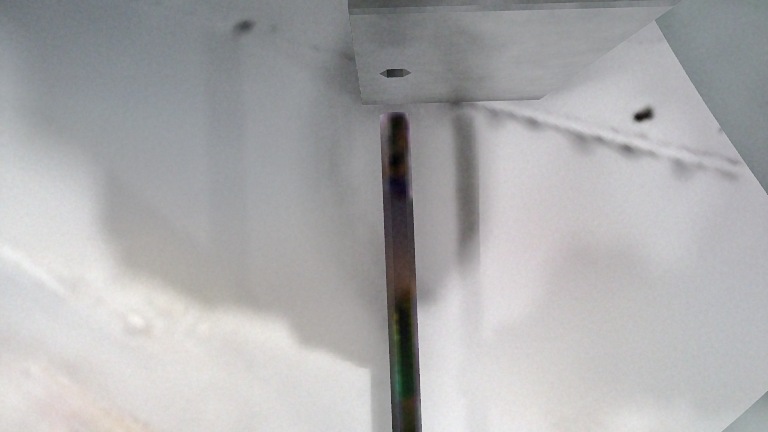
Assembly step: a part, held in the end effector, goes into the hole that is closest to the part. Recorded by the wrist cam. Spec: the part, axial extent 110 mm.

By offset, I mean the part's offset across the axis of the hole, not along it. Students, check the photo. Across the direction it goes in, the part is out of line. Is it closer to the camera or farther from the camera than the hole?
Closer
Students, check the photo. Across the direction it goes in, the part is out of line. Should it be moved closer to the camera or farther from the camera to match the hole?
Farther
